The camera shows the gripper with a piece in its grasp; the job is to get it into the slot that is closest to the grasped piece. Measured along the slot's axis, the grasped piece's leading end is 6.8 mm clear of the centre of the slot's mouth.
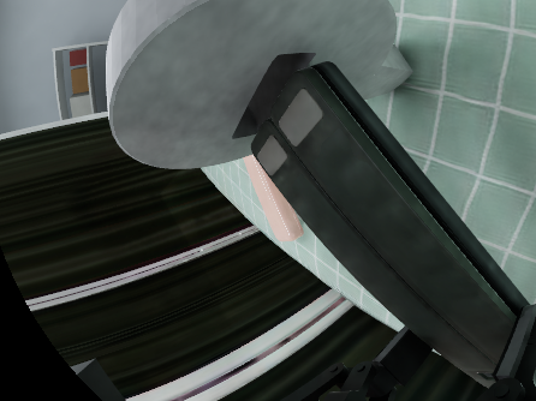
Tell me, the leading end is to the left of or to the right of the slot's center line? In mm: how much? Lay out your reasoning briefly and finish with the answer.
Leading end at (280, 108), slot at (265, 102)
Gap along the axis ≈ 6.8 mm
Pushed straight in, it lands at (274, 94)
Its miss has a component of 11.0 px to the right
Scale that way ≈ 2.36 px/mm
Offset = 11.0 / 2.36 = 4.7 mm
=> 4.7 mm right
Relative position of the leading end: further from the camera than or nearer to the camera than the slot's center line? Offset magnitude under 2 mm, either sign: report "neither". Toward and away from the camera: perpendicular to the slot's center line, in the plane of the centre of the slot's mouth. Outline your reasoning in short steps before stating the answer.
Leading end at (280, 108), slot at (265, 102)
Gap along the axis ≈ 6.8 mm
Pushed straight in, it lands at (274, 94)
Its miss has a component of 3.7 px nearer to the camera
Scale that way ≈ 1.04 px/mm
Offset = 3.7 / 1.04 = 3.6 mm
=> nearer
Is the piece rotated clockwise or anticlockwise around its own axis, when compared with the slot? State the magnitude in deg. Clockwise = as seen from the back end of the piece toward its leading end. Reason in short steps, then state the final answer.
Across its leading end, its midline runs from (266, 114) to (294, 102)
Matched to the slot, that would run from (266, 114) to (293, 102)
So it's rolled about 2° anticlockwise
=> 2° anticlockwise
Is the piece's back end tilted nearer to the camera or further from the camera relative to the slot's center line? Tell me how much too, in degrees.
6° further
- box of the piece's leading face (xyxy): [248, 57, 326, 146]
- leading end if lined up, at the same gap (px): (271, 116)
